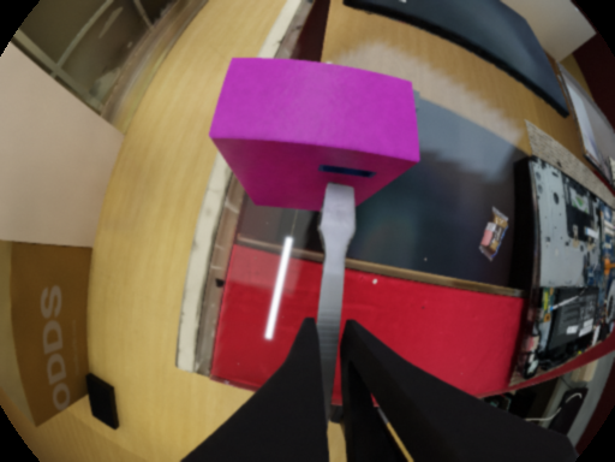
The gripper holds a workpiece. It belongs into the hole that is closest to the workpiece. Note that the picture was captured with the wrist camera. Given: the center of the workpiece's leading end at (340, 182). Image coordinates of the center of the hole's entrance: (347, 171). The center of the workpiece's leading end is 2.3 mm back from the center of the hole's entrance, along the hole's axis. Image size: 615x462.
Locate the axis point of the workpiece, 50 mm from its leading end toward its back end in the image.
(329, 319)
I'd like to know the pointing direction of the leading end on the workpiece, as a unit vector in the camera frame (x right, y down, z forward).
[0.09, -0.99, 0.11]
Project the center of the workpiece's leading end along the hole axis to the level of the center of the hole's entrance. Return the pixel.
(340, 176)
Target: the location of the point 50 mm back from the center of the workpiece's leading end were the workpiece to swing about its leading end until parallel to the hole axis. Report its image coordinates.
(329, 318)
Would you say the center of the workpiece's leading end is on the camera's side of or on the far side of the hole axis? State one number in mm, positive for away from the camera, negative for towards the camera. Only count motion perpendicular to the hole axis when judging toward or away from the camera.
6.5
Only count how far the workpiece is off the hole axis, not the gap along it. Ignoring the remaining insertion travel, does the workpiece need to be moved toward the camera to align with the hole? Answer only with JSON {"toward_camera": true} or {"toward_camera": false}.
{"toward_camera": true}
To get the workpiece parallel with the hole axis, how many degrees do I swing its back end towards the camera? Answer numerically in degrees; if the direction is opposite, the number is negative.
-1
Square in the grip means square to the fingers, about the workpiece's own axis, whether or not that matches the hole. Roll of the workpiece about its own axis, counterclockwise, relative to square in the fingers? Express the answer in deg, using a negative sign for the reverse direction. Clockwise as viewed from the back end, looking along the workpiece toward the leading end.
0
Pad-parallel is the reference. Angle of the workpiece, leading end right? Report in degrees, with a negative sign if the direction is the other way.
0
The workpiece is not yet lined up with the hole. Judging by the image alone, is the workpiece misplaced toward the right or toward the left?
Toward the left
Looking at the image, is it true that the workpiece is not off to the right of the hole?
Yes
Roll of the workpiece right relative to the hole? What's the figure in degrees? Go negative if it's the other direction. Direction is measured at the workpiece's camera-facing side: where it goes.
-2
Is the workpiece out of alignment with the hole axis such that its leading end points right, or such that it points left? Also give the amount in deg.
0°
